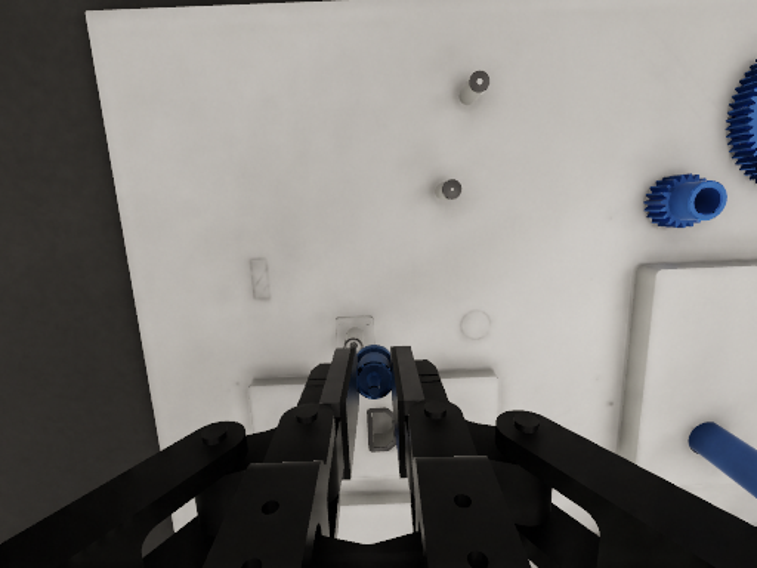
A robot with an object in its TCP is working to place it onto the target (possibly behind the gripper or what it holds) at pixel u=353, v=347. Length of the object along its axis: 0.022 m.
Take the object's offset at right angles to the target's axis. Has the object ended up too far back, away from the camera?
No
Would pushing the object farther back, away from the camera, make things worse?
No
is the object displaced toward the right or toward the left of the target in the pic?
toward the right
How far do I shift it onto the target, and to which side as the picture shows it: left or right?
8.7 mm to the left
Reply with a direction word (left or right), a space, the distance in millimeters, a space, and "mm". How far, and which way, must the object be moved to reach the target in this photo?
left 8.7 mm
